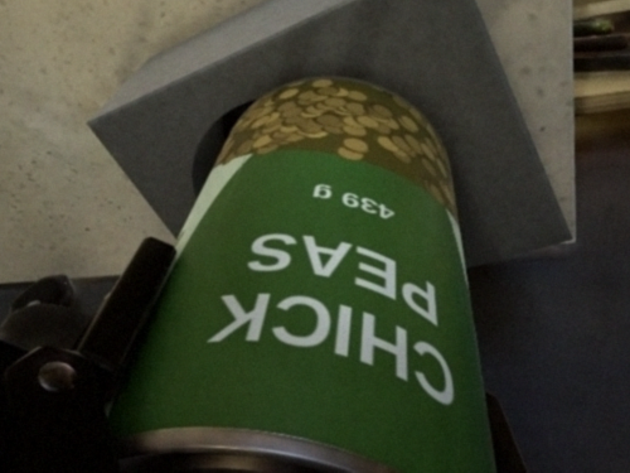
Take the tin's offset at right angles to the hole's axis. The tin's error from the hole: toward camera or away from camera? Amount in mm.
Toward camera, 11.9 mm.
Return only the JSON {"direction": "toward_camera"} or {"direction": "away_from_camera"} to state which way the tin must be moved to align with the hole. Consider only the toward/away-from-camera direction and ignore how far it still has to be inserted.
{"direction": "away_from_camera"}
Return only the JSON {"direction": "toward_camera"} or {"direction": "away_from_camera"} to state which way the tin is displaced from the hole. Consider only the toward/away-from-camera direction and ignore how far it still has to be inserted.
{"direction": "toward_camera"}
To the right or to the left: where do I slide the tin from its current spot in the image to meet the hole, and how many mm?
To the left, 11.2 mm
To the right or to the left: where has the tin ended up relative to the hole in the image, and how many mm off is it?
To the right, 11.2 mm
